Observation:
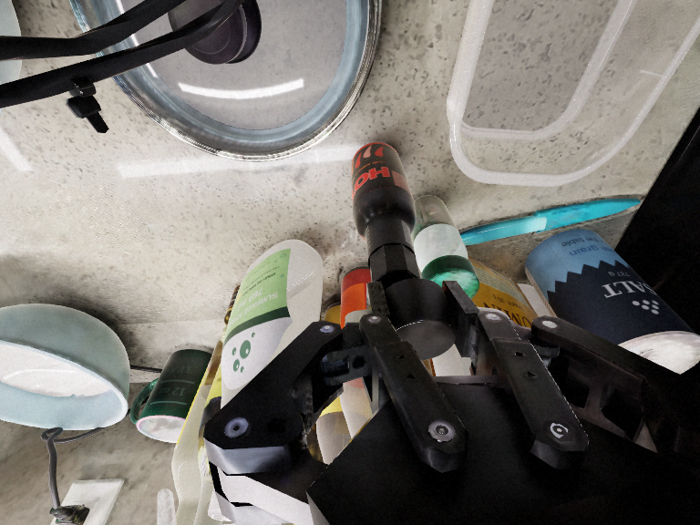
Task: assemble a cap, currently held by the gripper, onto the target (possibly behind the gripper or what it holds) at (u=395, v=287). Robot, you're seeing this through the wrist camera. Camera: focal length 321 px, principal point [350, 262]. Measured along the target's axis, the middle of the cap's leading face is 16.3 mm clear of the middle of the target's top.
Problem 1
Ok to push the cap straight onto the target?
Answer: Not yet. Move the cap 7 mm left and 5 mm away from the camera. Then slide it straight on.

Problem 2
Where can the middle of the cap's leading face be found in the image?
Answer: [411, 301]

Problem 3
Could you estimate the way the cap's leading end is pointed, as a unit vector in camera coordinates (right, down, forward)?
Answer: [-0.02, -0.66, 0.76]

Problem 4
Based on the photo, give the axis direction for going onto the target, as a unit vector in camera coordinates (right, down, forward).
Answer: [-0.01, -0.66, 0.75]

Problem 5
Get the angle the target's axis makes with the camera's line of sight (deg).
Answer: 46 deg

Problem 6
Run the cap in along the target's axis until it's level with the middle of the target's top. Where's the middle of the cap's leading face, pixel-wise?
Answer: [406, 279]

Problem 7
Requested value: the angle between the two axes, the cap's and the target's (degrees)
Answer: 1 deg
